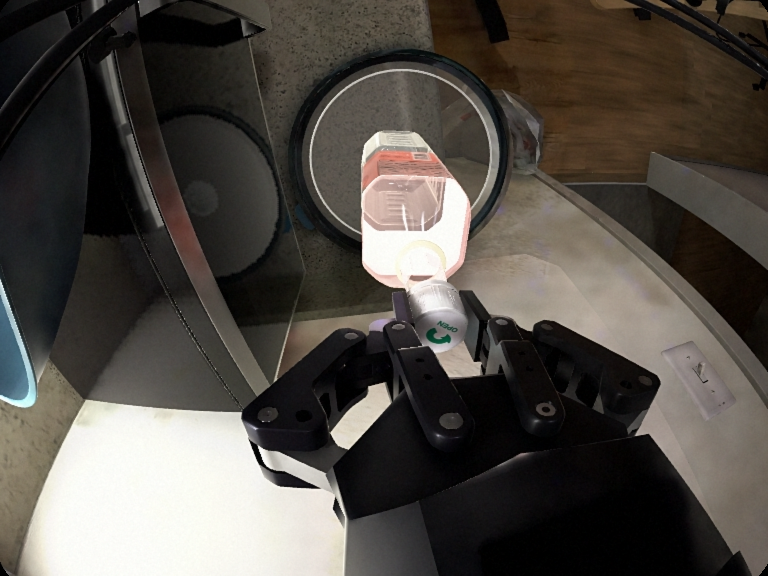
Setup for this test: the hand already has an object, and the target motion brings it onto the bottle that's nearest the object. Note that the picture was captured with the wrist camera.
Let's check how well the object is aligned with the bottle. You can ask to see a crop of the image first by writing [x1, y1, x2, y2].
[370, 230, 470, 330]
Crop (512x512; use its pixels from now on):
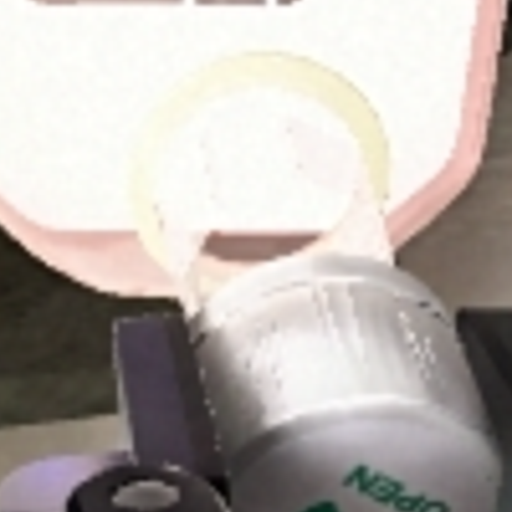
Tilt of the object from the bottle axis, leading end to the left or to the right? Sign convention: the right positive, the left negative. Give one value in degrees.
-1
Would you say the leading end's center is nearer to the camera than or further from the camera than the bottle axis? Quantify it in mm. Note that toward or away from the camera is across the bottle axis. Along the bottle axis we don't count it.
4.0 mm further
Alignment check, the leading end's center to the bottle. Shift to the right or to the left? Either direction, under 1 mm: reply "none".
none
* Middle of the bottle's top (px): (287, 278)
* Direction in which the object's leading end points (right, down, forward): [-0.04, -0.57, 0.82]
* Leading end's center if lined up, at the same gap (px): (302, 345)
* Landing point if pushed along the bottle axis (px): (295, 306)
